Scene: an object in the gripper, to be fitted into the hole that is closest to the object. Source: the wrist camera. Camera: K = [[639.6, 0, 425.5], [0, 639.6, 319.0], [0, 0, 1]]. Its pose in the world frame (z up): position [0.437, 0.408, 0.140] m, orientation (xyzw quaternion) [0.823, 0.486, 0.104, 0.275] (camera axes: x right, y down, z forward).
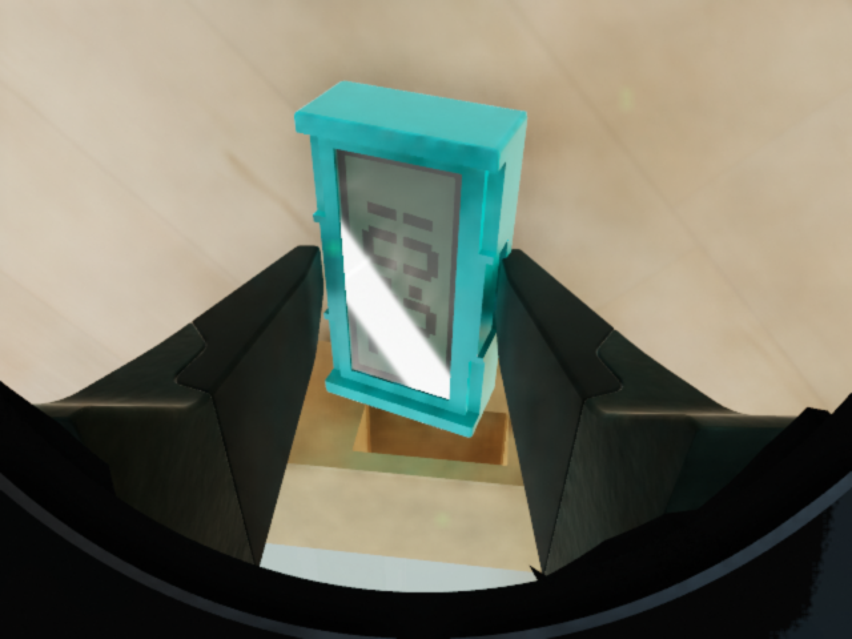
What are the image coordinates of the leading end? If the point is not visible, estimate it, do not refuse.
(411, 389)

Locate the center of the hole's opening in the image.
(433, 431)

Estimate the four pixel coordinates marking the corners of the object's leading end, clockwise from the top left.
(359, 346), (495, 386), (471, 439), (325, 392)

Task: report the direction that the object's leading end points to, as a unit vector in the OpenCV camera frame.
[-0.02, 0.77, 0.64]

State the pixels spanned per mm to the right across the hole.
4.3

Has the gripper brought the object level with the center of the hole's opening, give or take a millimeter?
No

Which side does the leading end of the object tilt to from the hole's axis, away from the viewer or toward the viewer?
Away

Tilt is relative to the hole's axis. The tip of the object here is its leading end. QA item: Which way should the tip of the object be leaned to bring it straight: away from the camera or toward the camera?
The tip should be leaned 6° toward the camera.

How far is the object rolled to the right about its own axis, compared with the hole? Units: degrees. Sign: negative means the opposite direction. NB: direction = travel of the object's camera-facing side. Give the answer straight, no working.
-16

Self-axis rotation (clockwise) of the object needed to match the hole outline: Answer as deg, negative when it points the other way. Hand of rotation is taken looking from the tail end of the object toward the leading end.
-16

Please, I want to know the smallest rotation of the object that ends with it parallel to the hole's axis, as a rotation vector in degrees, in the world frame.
[-3, -5, 1]

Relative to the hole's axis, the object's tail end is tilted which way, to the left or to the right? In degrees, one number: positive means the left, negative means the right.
0

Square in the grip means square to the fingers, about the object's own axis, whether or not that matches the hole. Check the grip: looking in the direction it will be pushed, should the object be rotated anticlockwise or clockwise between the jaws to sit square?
It should be rotated anticlockwise between the jaws.

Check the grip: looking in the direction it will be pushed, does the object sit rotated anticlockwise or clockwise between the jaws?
It sits rotated clockwise between the jaws.

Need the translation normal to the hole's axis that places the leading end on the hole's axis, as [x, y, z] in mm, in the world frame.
[2.6, 4.2, -0.9]

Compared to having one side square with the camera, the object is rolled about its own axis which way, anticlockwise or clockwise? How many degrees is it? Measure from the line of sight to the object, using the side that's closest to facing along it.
23° clockwise

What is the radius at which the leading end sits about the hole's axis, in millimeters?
5
